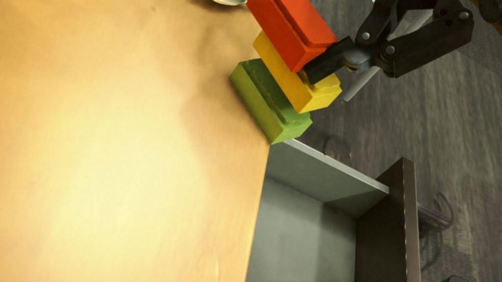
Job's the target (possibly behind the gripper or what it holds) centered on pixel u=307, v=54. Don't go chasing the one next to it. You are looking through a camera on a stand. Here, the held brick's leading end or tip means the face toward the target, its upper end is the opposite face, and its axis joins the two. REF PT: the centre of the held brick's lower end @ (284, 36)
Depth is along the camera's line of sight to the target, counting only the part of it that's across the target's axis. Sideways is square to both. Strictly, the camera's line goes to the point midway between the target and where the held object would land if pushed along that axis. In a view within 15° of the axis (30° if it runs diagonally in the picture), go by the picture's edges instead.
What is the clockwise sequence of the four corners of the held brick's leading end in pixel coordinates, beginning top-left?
(244, 3), (279, 4), (325, 70), (291, 72)

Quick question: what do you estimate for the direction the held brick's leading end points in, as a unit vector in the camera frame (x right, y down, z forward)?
[-0.45, 0.61, 0.66]

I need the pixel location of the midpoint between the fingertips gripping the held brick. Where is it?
(272, 44)

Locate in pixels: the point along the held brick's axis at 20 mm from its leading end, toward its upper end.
(299, 14)

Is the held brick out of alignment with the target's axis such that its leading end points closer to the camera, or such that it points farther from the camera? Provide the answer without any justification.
Closer

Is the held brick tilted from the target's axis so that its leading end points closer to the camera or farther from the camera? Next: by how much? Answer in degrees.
Closer, 2°

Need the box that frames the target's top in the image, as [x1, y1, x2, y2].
[271, 21, 342, 89]

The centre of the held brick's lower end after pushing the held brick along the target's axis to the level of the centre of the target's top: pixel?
(280, 42)

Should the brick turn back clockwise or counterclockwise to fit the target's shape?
counterclockwise

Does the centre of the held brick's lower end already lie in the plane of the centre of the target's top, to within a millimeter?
No

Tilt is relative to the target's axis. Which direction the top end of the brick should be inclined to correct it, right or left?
It should be inclined to the right.
